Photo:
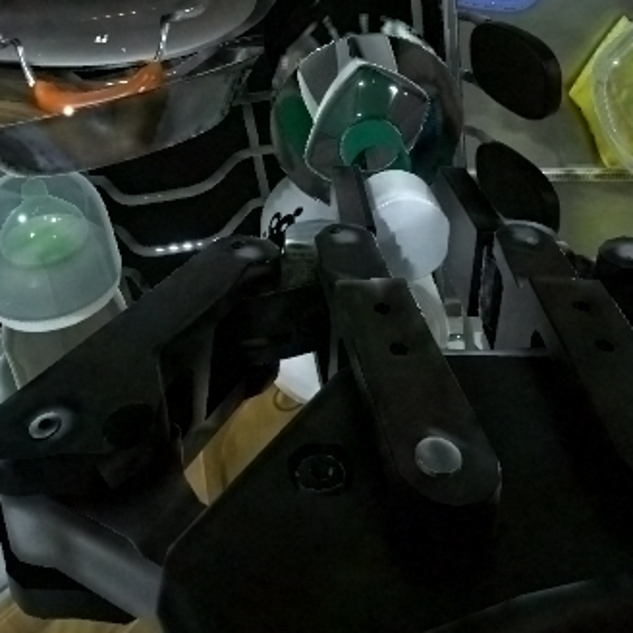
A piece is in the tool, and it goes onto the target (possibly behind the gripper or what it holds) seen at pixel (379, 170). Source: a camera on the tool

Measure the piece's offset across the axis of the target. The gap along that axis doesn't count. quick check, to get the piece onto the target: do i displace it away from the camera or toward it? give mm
away from the camera, 3.2 mm

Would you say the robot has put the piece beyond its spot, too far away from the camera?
No

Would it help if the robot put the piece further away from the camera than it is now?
Yes

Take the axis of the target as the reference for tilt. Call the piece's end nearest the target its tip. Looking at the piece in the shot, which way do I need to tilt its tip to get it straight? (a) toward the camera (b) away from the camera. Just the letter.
a

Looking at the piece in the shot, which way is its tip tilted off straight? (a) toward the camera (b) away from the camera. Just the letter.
b

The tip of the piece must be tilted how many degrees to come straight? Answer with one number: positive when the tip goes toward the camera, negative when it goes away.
+8°
